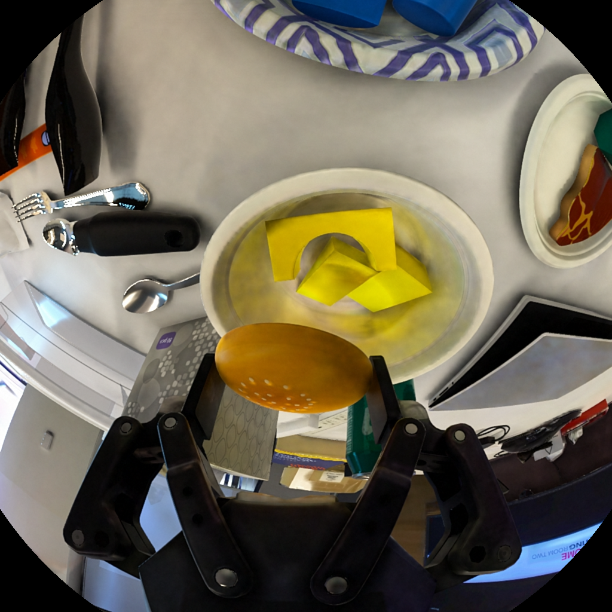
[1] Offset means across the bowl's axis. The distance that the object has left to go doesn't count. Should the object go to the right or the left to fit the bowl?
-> It should go to the right.
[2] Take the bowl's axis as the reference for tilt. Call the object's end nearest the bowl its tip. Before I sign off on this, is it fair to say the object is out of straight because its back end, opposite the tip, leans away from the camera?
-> Yes
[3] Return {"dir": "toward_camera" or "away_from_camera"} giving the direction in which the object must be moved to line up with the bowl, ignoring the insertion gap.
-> {"dir": "toward_camera"}
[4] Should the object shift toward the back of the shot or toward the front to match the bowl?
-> Toward the front
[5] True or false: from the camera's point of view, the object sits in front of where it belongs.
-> False
